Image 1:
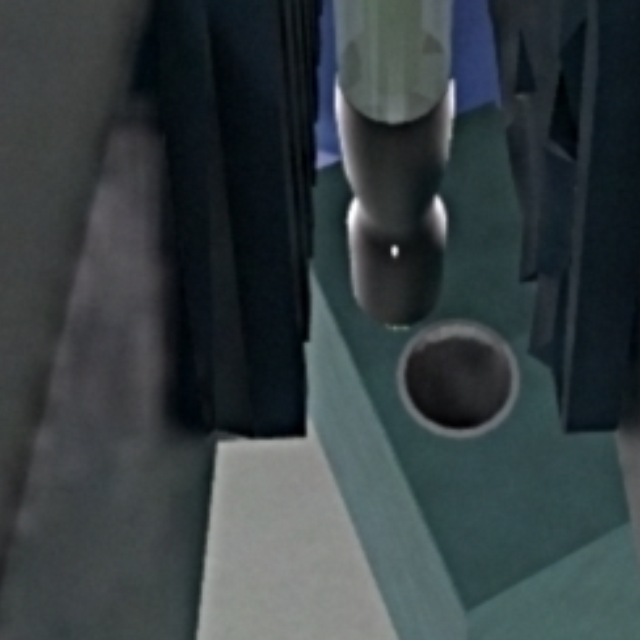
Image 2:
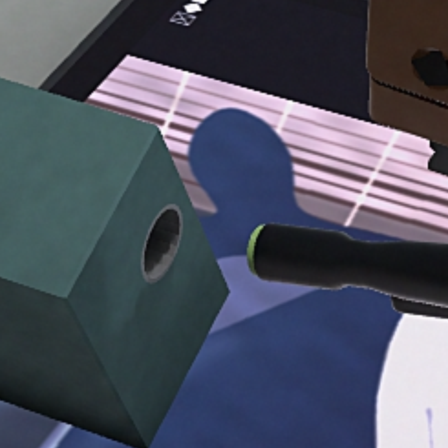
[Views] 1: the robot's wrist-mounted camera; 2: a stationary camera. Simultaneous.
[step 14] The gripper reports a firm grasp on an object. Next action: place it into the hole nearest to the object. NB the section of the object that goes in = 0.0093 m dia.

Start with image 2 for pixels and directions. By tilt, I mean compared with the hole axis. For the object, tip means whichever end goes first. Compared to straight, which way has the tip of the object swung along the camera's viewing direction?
Away from the camera
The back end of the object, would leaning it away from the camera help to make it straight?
Yes
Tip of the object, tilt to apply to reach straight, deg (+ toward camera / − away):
9°
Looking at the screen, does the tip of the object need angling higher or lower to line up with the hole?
Higher
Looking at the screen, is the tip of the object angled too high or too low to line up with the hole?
Too low
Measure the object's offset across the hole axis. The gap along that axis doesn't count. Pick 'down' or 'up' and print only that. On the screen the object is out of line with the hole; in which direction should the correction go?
down
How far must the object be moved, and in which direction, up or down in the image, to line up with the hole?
3.7 mm down
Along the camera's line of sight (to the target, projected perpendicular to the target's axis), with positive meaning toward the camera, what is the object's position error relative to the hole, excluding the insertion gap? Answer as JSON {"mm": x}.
{"mm": -5.0}
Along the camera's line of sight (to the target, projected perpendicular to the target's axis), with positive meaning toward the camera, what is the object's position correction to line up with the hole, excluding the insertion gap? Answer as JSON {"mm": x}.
{"mm": 5.0}
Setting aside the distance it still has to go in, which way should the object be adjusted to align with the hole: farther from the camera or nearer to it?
Nearer
